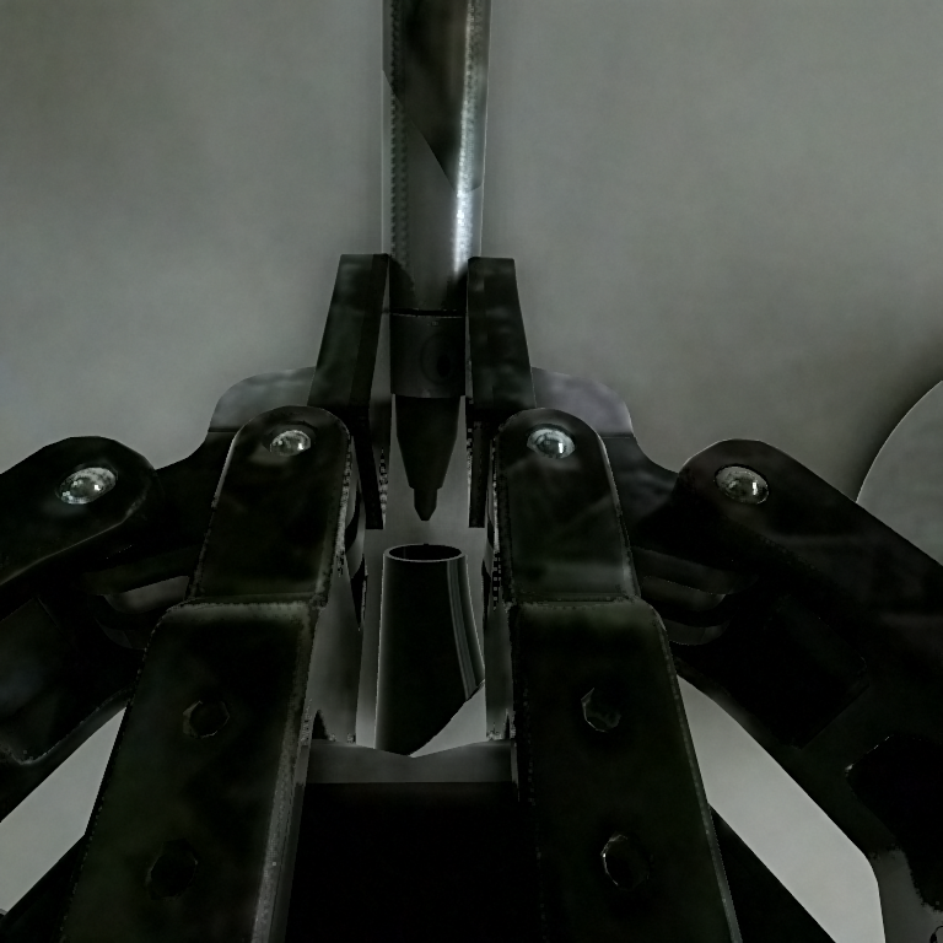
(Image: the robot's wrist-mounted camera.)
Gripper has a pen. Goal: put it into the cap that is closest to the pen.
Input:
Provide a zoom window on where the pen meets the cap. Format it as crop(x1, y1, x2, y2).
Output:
crop(270, 370, 540, 640)
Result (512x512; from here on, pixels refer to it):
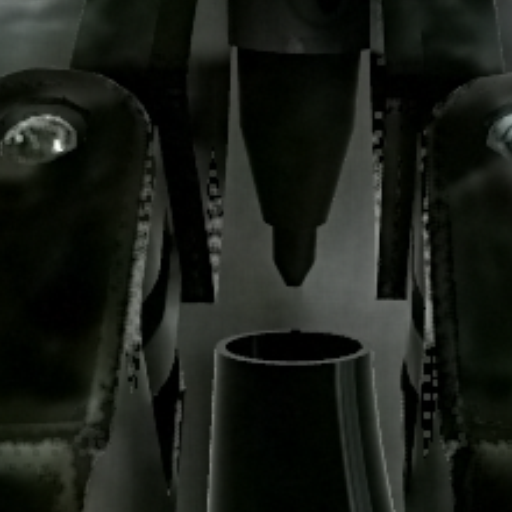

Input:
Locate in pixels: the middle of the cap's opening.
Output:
[294, 346]

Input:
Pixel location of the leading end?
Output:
[293, 286]

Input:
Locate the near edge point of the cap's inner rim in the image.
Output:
[294, 362]

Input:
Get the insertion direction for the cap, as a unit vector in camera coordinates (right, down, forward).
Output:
[-0.01, 1.00, 0.10]

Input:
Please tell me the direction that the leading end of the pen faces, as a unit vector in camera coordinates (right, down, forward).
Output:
[-0.04, 0.95, 0.31]

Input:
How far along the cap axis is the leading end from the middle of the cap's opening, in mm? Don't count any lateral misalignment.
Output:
7.3 mm

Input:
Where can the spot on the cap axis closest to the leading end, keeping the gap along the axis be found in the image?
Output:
[294, 273]

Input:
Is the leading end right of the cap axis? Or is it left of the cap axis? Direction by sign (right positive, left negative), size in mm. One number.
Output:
-0.1

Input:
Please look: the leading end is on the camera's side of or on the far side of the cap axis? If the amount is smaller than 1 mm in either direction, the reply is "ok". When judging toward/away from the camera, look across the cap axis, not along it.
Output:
Camera's side

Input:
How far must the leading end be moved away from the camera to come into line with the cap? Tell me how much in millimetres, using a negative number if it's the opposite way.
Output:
+7.5

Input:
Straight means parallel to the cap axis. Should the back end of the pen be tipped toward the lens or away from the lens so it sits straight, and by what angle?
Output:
Away from the lens, 13°

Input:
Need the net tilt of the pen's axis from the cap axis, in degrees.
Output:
13
